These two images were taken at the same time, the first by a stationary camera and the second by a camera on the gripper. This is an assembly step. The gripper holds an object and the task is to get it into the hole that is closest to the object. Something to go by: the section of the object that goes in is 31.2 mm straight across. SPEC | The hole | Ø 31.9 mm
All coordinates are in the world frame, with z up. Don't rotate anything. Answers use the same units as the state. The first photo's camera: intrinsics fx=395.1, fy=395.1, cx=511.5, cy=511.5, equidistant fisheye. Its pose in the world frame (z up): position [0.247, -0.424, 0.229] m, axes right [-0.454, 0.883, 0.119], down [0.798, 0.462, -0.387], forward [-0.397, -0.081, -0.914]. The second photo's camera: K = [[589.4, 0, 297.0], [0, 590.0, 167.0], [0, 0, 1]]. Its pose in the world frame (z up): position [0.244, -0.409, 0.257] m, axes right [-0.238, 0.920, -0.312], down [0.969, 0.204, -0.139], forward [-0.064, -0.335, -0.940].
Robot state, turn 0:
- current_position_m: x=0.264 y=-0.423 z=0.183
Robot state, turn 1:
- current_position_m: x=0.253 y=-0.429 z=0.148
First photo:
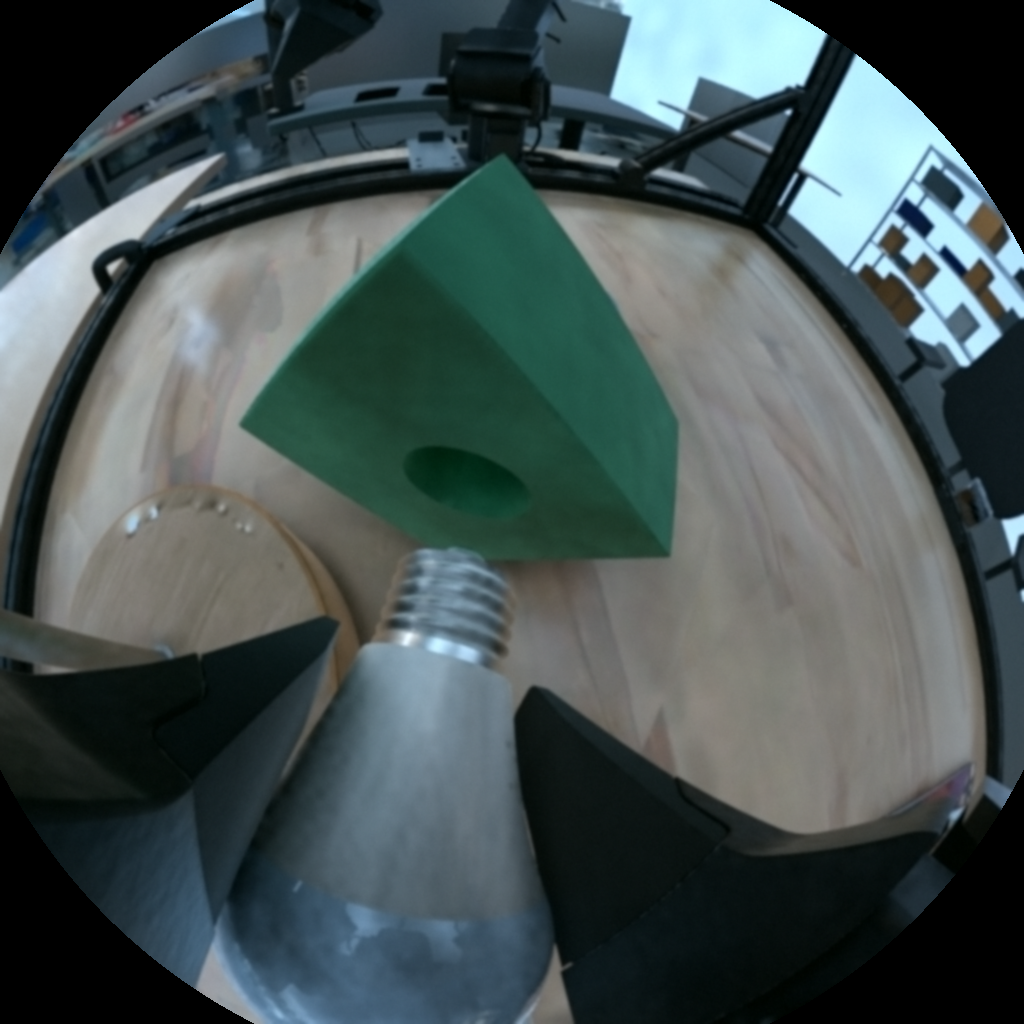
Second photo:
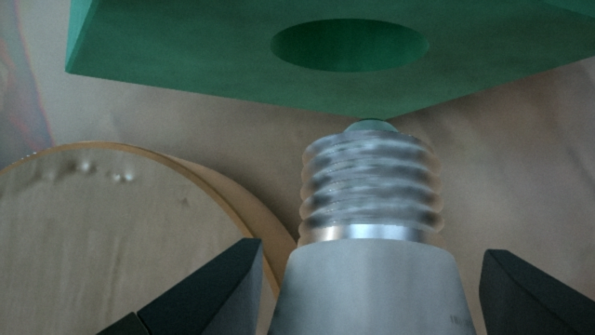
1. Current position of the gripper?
x=0.253 y=-0.429 z=0.148

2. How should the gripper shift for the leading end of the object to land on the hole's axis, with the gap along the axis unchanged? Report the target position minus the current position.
x=0.001 y=-0.005 z=0.001

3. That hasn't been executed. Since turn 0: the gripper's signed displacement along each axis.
x=-0.011 y=-0.006 z=-0.035

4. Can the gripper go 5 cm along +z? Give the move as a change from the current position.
x=0.000 y=0.000 z=0.050
